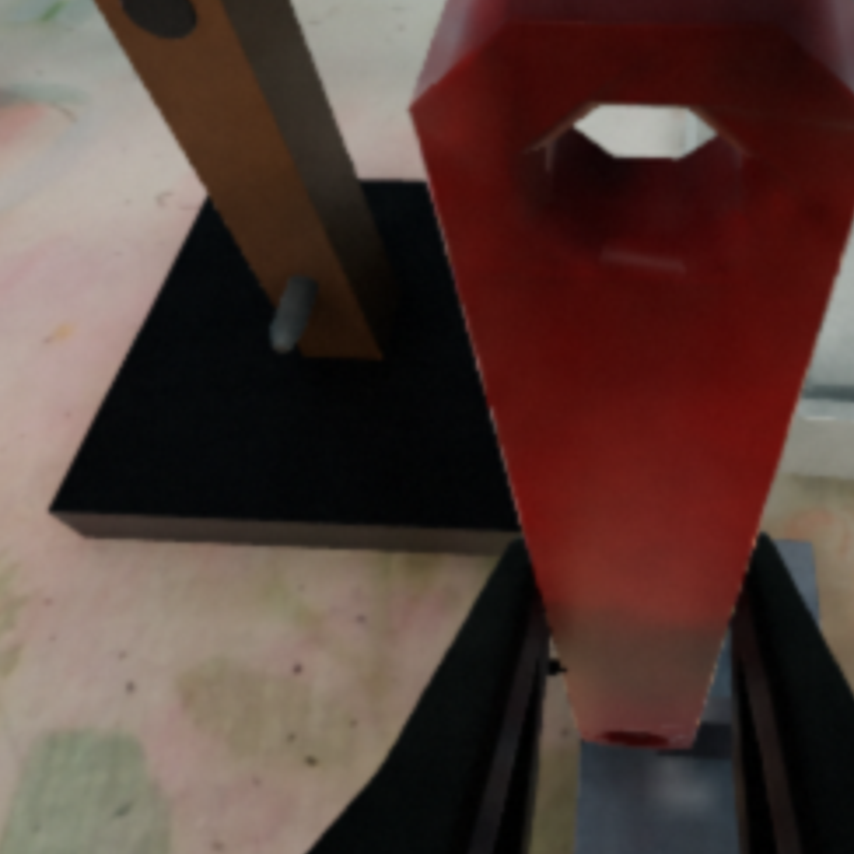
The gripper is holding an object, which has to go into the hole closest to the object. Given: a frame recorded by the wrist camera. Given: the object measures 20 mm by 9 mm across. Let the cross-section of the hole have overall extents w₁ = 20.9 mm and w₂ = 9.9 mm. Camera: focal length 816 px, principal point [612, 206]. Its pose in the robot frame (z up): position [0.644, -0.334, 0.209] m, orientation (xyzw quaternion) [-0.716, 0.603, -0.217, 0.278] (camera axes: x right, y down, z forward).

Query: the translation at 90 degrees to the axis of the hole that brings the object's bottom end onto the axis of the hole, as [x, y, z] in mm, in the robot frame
[1.6, -14.1, 0.0]

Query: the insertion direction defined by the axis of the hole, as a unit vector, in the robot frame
[0.00, 0.00, -1.00]

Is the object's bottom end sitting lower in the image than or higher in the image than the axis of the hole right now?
Higher

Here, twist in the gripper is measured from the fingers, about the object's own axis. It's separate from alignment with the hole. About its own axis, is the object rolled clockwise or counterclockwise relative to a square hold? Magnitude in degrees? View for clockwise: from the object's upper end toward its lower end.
1 degree clockwise

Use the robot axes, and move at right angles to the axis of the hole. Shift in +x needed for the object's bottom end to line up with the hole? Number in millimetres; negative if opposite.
1.6

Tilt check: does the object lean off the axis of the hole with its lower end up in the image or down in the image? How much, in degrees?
0 degrees
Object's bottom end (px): [636, 719]
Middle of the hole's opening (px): [712, 727]
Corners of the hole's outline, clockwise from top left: [656, 693], [767, 699], [771, 762], [655, 755]

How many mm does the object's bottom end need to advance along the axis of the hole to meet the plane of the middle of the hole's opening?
Unclear from nearly end-on: about 0 to 6 mm. A look from the side would settle it.
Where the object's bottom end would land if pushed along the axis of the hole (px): [636, 721]
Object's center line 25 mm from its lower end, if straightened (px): [635, 690]
